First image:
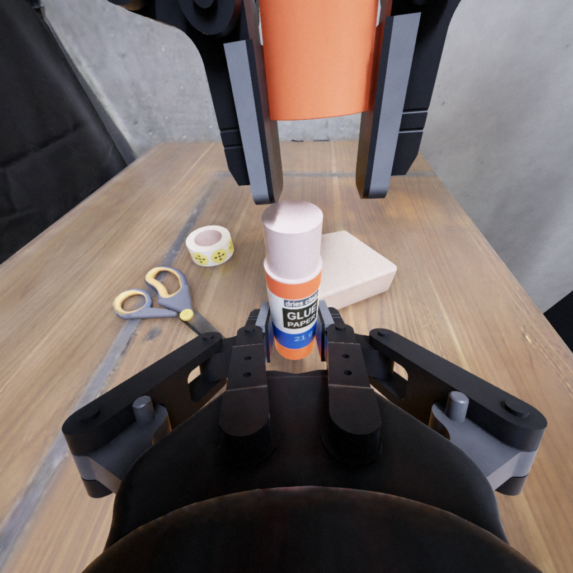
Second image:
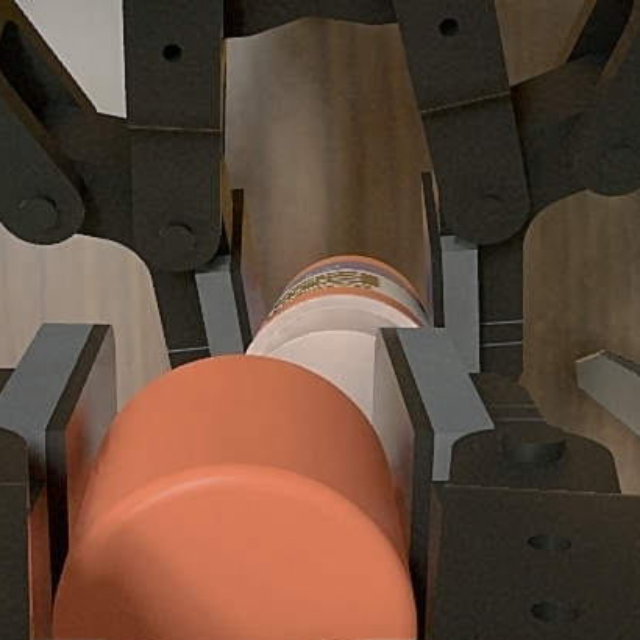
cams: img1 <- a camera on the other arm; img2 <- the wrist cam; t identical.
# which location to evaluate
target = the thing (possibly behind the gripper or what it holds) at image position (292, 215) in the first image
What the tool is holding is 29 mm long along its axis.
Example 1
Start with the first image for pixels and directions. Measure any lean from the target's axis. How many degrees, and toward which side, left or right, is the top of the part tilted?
3 degrees, left

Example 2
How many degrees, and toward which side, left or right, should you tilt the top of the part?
3 degrees, right

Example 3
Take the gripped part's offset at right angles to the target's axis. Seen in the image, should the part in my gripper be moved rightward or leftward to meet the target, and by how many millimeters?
Leftward, 7.9 mm

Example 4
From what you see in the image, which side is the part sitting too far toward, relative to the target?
The right

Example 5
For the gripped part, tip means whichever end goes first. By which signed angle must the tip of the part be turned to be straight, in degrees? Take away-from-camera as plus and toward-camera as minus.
+9°
